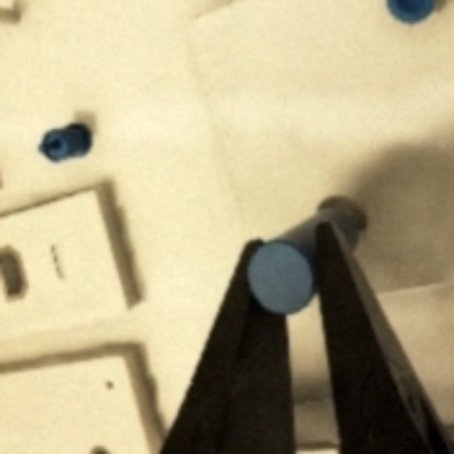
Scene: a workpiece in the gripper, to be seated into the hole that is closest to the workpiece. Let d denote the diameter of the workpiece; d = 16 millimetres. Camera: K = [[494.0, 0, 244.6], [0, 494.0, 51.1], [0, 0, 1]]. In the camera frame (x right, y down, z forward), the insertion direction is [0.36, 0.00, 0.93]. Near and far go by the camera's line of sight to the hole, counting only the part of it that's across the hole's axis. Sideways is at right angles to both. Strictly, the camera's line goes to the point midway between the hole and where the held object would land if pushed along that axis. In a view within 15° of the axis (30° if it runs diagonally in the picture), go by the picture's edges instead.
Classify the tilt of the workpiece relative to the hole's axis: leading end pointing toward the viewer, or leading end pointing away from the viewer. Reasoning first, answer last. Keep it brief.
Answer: Leading end at [333, 234]
30 mm back along its center line: [305, 257]
If it were straight, that would be at [311, 274]
The difference has a component of 10.0 px toward the viewer
At about 3.59 px/mm, that's 10.0 / 3.59 = 2.8 mm
Its back end leans asin(2.8 / 30) = 5° that way, so its leading end points away from the viewer
=> away
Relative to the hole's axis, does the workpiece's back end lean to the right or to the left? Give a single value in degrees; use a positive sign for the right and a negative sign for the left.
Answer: -6
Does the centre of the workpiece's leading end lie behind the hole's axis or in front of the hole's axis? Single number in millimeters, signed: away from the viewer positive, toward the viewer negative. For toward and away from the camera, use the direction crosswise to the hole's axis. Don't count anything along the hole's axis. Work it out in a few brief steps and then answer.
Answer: Leading end at [333, 234], hole at [340, 221]
Gap along the axis ≈ 4.4 mm
Pushed straight in, it lands at [335, 230]
Its miss has a component of 9.8 px away from the viewer
Scale that way ≈ 2.93 px/mm
Offset = 9.8 / 2.93 = 3.3 mm
=> 3.3
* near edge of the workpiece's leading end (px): [345, 213]
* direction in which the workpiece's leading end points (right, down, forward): [0.41, 0.14, 0.90]
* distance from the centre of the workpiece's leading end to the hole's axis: 3.3 mm
